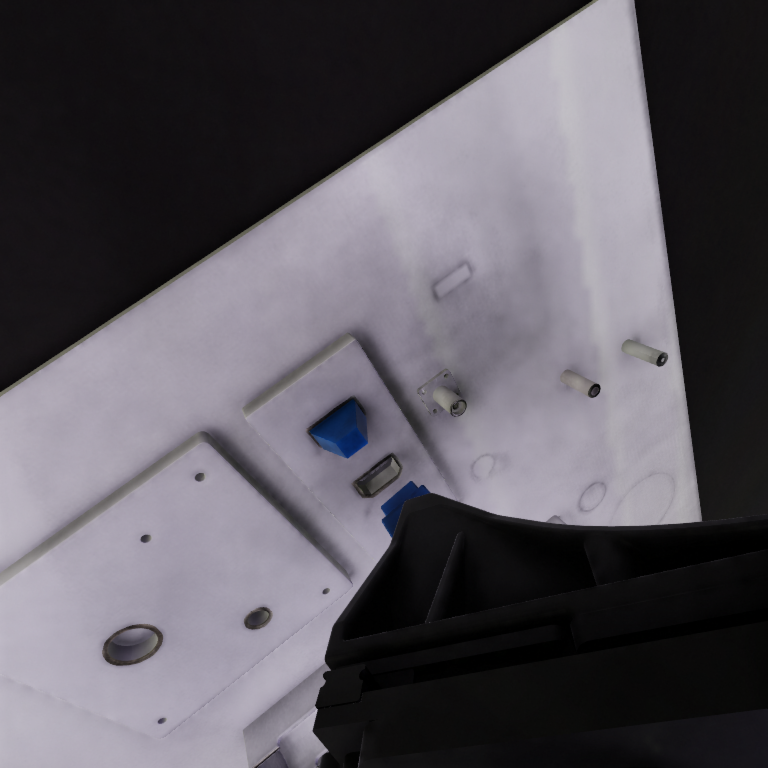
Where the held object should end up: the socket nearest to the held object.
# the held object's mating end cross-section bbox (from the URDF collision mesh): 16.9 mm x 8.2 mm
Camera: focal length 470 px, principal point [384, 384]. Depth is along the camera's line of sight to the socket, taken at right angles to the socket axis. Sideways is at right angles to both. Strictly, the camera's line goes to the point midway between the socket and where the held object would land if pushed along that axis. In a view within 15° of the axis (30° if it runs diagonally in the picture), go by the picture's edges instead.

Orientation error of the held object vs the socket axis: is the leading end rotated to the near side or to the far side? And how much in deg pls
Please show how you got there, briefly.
If it were straight, the held object would be seen about 46° from end-on
It's seen about 33° from end-on
Its tail end leans 46 - 33 = 13° to the near side, so its leading end points to the far side
Answer: far side, 13 deg
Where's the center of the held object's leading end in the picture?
[401, 499]
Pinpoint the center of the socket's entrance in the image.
[379, 477]
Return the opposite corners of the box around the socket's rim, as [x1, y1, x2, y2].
[357, 457, 399, 495]
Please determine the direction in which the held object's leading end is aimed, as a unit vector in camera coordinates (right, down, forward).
[-0.30, -0.22, 0.93]
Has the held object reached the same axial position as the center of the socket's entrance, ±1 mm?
no
